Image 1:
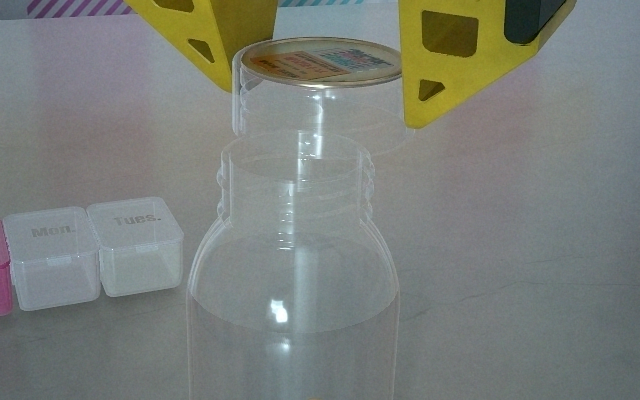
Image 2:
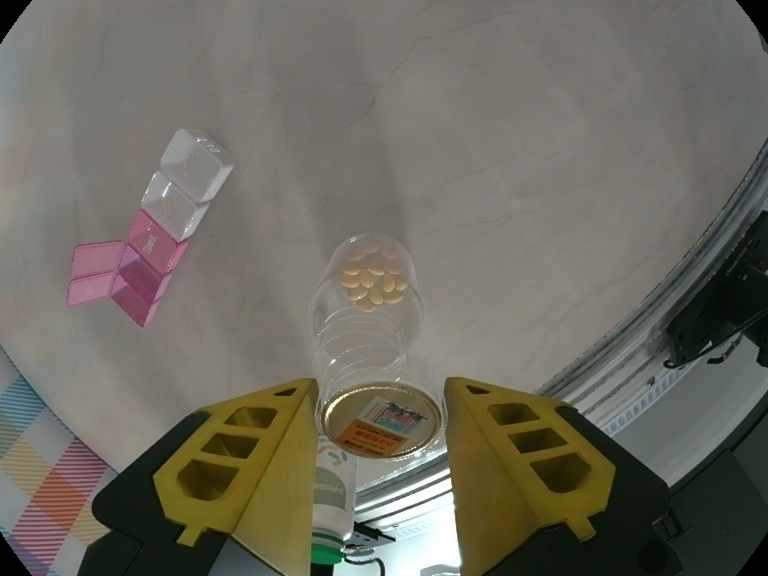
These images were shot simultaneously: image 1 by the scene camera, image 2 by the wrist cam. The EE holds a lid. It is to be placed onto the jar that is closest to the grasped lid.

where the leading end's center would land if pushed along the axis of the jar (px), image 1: (322, 163)
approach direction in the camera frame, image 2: [0.01, -0.41, 0.91]
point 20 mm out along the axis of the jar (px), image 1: (297, 66)
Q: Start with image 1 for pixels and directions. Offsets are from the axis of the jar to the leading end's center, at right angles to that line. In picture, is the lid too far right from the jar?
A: Yes
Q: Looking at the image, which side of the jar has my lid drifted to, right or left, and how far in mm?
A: Right, 5.8 mm
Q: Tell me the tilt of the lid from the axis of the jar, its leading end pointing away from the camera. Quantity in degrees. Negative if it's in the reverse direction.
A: 0
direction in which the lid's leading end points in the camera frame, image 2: [0.01, -0.41, 0.91]
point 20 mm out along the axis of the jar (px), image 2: (355, 412)
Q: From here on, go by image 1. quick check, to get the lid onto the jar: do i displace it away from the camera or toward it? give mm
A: away from the camera, 5.4 mm
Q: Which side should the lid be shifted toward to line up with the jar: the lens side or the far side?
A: the far side
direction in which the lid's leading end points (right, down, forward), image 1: [-0.03, 0.91, 0.41]
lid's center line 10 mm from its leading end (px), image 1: (324, 81)
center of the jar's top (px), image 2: (359, 369)
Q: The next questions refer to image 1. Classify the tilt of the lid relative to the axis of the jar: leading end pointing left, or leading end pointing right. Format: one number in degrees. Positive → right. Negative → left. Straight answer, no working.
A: 0
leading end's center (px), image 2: (381, 391)
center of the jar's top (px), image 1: (296, 153)
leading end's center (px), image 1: (323, 126)
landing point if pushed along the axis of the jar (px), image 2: (382, 375)
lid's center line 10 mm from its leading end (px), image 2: (381, 414)
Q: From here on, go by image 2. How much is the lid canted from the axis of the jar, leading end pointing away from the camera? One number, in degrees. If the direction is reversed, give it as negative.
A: 0
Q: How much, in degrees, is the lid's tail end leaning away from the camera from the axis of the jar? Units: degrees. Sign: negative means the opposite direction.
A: 0
